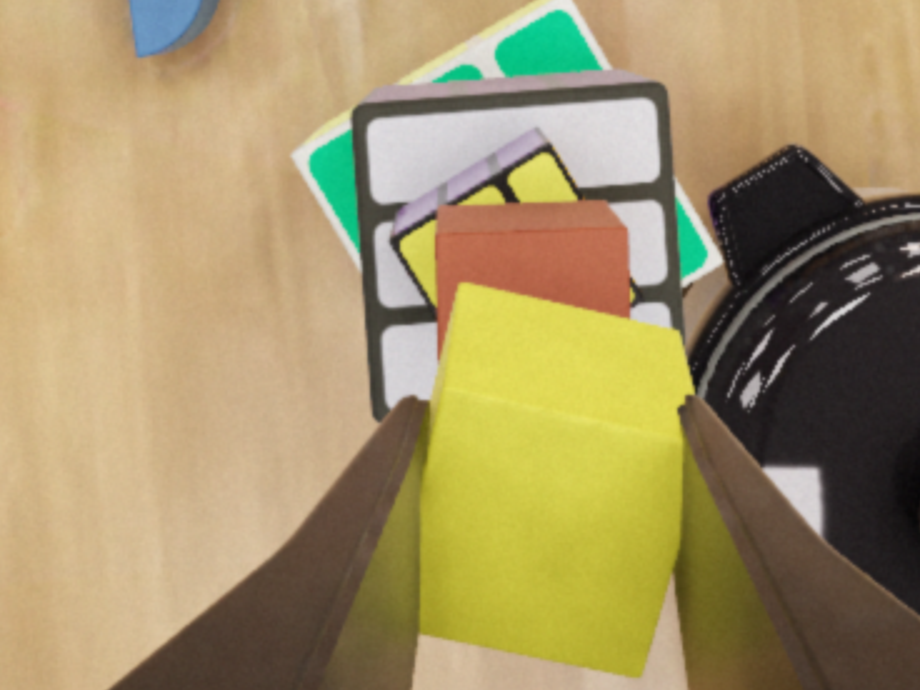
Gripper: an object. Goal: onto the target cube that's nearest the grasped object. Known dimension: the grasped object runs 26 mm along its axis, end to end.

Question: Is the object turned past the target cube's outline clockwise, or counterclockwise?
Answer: clockwise

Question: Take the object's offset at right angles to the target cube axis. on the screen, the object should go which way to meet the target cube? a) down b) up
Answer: b

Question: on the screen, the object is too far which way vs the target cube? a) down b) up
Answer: a

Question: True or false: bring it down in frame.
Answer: False

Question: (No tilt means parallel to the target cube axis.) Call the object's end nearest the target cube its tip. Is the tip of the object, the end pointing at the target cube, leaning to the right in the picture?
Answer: Yes

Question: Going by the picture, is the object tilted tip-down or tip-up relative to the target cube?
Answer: tip-up

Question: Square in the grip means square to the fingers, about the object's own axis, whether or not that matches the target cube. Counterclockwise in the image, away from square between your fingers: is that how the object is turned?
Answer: No

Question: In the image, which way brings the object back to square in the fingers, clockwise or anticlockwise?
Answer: anticlockwise

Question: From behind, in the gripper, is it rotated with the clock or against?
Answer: with
